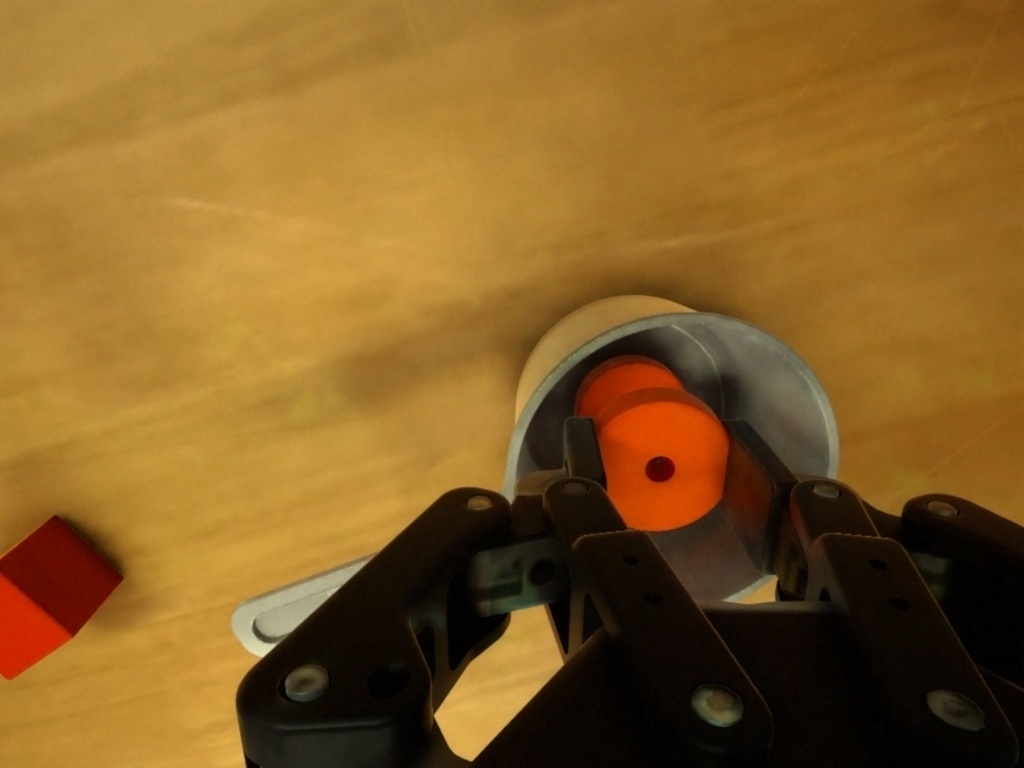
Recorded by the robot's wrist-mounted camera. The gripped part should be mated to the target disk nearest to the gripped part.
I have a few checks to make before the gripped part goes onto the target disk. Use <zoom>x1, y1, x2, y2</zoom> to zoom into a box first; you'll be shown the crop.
<zoom>430, 200, 790, 560</zoom>
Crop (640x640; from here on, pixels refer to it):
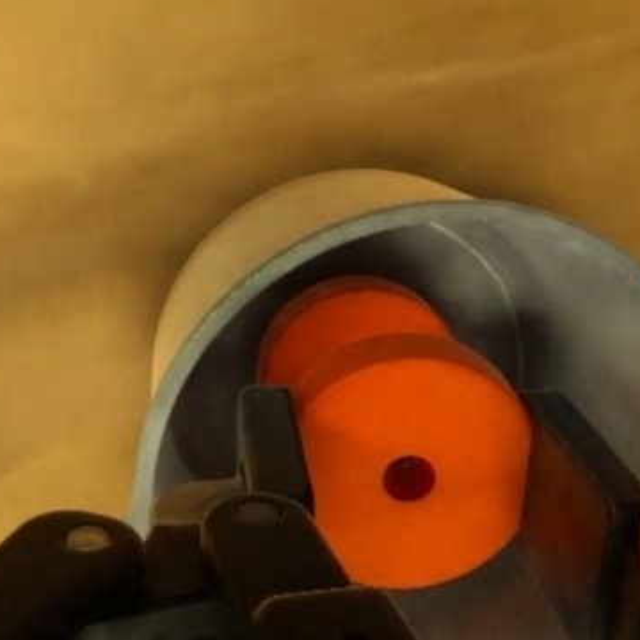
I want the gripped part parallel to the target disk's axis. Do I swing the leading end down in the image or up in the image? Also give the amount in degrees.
Down, 4 degrees
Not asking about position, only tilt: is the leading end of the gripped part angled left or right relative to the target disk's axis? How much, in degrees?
Right, 4 degrees
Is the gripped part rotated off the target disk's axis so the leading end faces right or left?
Right
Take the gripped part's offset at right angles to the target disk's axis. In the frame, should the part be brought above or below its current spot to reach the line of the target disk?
Below
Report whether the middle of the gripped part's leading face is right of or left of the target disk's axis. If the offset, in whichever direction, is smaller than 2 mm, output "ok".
Left
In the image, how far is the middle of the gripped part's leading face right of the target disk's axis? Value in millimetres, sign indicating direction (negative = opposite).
-4.9
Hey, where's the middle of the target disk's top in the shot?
[363, 385]
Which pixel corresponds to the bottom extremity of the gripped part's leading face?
[385, 552]
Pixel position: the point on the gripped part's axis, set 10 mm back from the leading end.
[408, 479]
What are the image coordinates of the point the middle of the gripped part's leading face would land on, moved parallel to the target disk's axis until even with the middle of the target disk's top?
[338, 354]
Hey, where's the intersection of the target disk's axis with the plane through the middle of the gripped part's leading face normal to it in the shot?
[425, 483]
